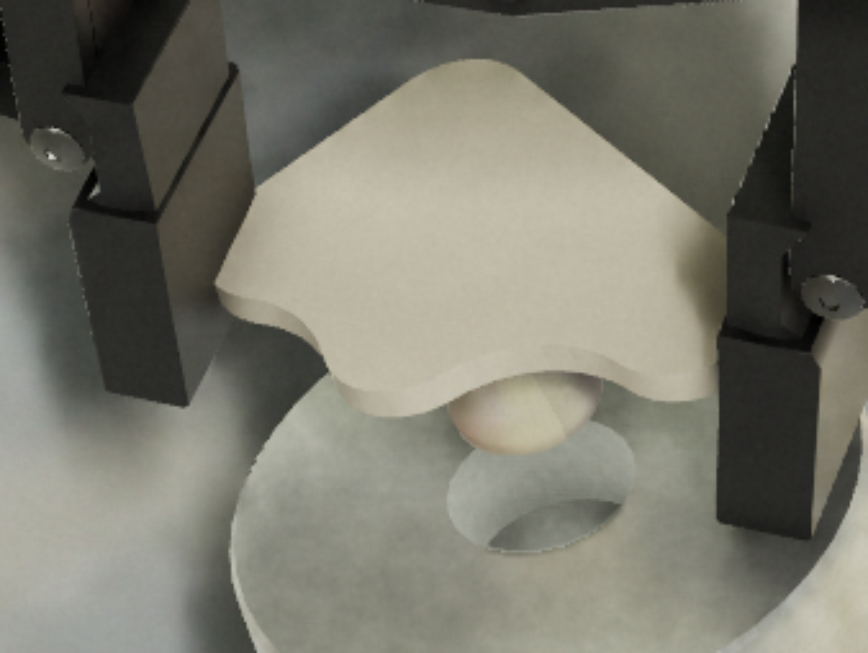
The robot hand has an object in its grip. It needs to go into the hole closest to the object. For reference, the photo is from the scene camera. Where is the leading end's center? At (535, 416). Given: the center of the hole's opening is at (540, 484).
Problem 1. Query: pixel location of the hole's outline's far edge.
(522, 423)
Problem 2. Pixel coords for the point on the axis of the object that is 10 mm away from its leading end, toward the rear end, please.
(502, 332)
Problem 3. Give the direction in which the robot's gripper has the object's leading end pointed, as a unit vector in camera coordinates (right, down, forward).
[0.38, 0.58, 0.72]
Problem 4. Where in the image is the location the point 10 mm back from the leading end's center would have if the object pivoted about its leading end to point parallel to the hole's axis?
(508, 325)
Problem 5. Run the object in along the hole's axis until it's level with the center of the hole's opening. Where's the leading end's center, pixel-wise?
(540, 432)
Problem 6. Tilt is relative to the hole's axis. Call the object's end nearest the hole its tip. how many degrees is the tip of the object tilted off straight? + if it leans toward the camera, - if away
-3°
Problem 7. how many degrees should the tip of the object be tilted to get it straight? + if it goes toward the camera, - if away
+3°
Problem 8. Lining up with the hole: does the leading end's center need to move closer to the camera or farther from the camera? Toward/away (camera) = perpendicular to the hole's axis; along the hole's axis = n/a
closer
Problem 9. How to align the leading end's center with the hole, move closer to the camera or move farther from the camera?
closer
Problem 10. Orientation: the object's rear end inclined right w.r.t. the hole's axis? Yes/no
no
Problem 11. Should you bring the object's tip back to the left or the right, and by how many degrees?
The left, 3°
